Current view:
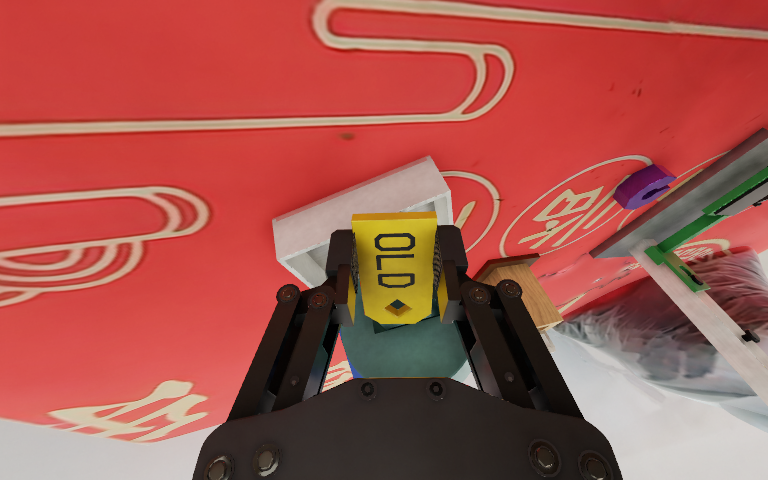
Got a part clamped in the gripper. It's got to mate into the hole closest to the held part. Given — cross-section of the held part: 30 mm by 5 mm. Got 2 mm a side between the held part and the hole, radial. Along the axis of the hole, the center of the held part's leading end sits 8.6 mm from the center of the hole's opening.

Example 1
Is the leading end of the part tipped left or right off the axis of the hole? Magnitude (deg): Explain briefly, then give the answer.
Leading end at (398, 319)
50 mm back along its center line: (394, 236)
If it were straight, that would be at (365, 279)
The difference has a component of 26.3 px right
At about 2.75 px/mm, that's 26.3 / 2.75 = 9.6 mm
Its back end leans asin(9.6 / 50) = 11° that way, so its leading end points left
=> left, 11°
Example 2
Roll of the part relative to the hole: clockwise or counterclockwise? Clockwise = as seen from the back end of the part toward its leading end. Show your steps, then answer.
Across its leading end, its midline runs from (377, 319) to (418, 319)
Matched to the hole, that would run from (378, 322) to (417, 316)
So it's rolled about 10° clockwise
=> clockwise
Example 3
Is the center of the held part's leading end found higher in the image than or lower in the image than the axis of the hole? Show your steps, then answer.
Leading end at (398, 319), hole at (405, 316)
Gap along the axis ≈ 8.6 mm
Pushed straight in, it lands at (401, 324)
Its miss has a component of 7.9 px down in the image
Scale that way ≈ 2.0 px/mm
Offset = 7.9 / 2.0 = 4.0 mm
=> lower
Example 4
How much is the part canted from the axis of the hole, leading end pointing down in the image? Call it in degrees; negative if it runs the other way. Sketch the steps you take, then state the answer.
Leading end at (398, 319)
50 mm back along its center line: (394, 236)
If it were straight, that would be at (365, 279)
The difference has a component of 45.6 px up in the image
At about 2.53 px/mm, that's 45.6 / 2.53 = 18.0 mm
Its back end leans asin(18.0 / 50) = 21° that way, so its leading end points down in the image
=> 21
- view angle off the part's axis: 37°
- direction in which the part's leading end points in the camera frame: [0.05, 0.78, 0.62]
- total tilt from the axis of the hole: 24°
